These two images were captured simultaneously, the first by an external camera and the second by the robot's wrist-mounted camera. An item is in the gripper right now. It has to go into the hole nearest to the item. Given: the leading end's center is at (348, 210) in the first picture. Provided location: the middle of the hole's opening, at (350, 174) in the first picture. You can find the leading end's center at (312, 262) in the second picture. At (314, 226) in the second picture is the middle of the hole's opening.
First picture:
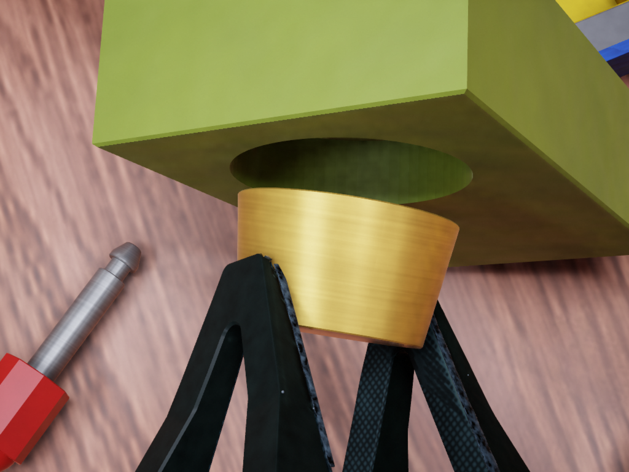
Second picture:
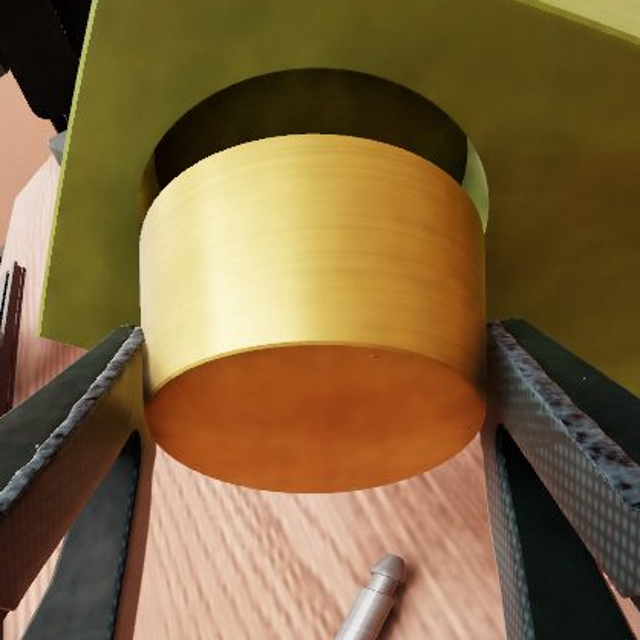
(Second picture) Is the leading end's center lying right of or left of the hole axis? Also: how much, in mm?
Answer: 0 mm
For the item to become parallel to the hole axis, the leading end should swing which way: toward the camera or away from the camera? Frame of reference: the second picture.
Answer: away
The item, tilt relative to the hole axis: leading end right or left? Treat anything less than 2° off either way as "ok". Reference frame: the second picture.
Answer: ok
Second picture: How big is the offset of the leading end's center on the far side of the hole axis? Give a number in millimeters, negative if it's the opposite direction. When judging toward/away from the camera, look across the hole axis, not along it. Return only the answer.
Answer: 0
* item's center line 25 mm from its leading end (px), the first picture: (331, 320)
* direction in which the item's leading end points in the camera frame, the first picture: [0.16, -0.98, 0.11]
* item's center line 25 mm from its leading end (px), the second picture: (314, 411)
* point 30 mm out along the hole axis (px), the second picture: (319, 373)
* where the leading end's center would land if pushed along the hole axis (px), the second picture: (311, 226)
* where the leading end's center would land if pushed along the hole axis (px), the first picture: (349, 174)
